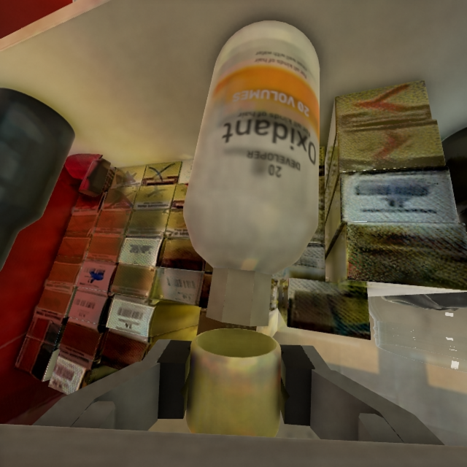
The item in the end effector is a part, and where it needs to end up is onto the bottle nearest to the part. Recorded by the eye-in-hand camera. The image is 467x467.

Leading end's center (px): (235, 340)
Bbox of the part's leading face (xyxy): [191, 327, 281, 360]
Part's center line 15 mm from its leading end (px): (234, 383)
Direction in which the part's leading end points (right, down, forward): [0.04, -0.98, 0.18]
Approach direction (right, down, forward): [0.13, -0.95, 0.27]
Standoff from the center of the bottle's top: 5.9 mm
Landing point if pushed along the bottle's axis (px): (237, 323)
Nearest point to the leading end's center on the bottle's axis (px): (235, 334)
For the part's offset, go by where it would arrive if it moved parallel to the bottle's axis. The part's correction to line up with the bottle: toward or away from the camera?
Away
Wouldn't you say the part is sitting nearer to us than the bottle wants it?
Yes
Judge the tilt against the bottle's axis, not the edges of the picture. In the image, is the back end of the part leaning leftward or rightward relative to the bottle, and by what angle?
Rightward, 5°
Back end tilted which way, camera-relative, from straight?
Away from the camera.
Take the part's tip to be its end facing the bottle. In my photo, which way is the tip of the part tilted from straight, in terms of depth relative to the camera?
Toward the camera
